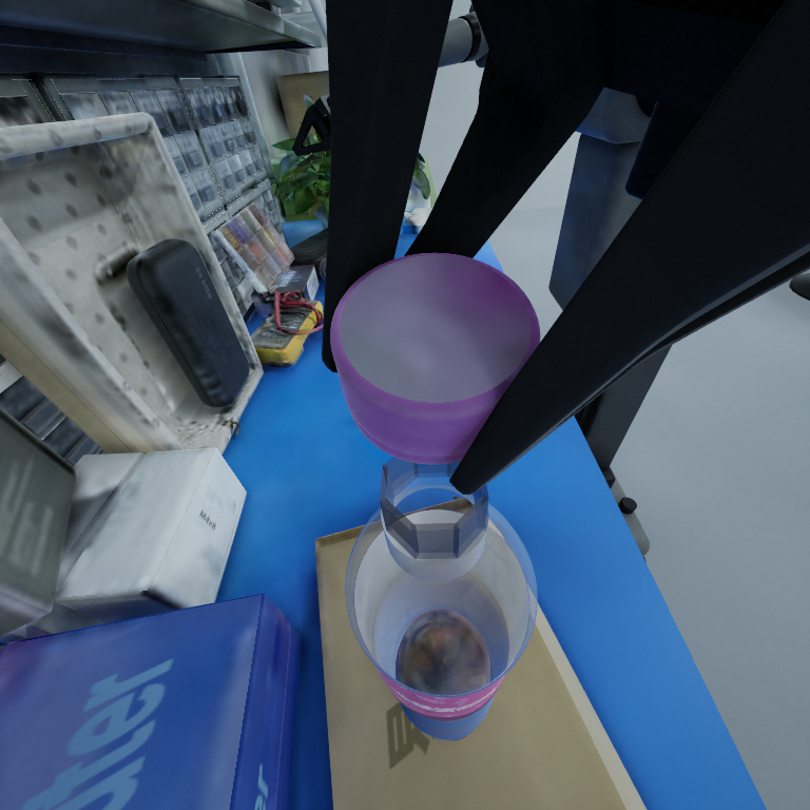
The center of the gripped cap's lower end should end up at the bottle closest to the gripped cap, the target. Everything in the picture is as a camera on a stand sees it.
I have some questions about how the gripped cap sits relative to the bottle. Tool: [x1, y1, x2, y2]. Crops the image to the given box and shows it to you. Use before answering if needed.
[240, 240, 670, 670]
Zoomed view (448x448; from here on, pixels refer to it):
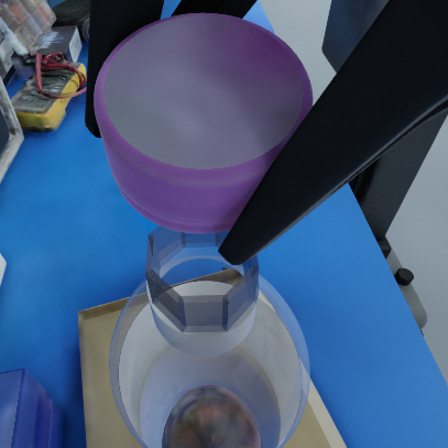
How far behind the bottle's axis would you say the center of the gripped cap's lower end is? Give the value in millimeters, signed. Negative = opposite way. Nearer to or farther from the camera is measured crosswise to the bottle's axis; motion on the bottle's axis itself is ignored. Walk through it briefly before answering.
Leading end at (198, 150), bottle at (200, 250)
Gap along the axis ≈ 24.8 mm
Pushed straight on, it lands at (202, 238)
Its miss has a component of 12.7 px away from the viewer
Scale that way ≈ 3.86 px/mm
Offset = 12.7 / 3.86 = 3.3 mm
Answer: 3.3
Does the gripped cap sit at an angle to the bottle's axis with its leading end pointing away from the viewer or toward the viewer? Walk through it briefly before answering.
If it were straight, the gripped cap would be seen about 50° from end-on
It's seen about 32° from end-on
Its rear end leans 50 - 32 = 18° toward the viewer, so its leading end points away from the viewer
Answer: Away
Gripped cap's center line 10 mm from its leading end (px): (200, 115)
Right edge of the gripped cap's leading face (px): (286, 148)
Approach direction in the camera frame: [0.08, 0.73, 0.68]
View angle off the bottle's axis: 35°
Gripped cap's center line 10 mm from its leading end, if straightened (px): (196, 100)
